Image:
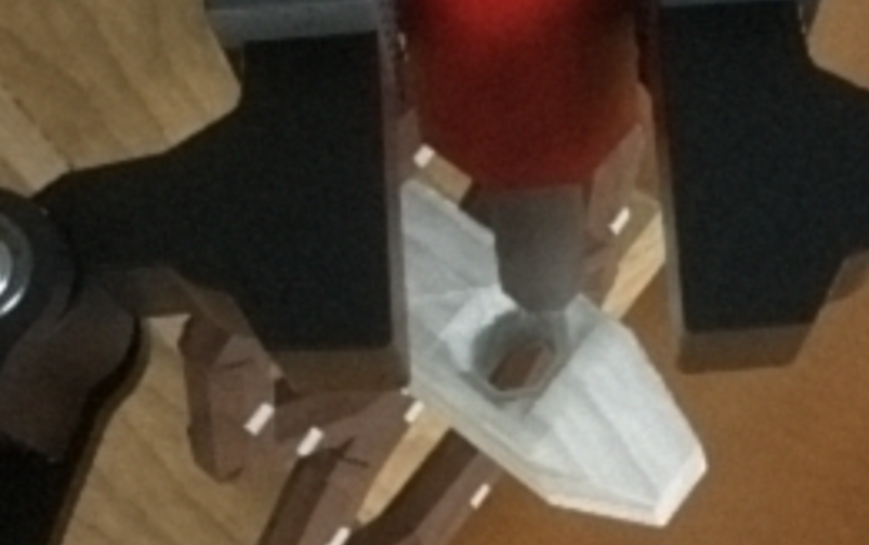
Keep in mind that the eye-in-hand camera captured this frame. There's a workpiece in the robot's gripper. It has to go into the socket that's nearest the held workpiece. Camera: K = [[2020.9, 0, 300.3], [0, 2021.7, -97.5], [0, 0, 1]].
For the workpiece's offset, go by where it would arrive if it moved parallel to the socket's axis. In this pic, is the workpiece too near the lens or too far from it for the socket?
Too near
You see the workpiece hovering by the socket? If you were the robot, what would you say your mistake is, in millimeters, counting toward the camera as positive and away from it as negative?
+4.7 mm
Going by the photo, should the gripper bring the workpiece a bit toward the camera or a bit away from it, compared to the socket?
A bit away from the camera, 4.7 mm.
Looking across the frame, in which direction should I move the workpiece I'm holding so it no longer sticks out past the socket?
To the left.
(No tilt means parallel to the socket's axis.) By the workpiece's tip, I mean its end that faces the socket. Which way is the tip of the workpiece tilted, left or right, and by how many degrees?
Left, 7 degrees
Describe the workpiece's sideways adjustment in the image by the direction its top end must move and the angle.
Left, 7°
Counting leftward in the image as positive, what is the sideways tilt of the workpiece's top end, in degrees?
-7°
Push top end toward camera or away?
toward
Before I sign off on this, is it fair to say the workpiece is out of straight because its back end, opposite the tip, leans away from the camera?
Yes
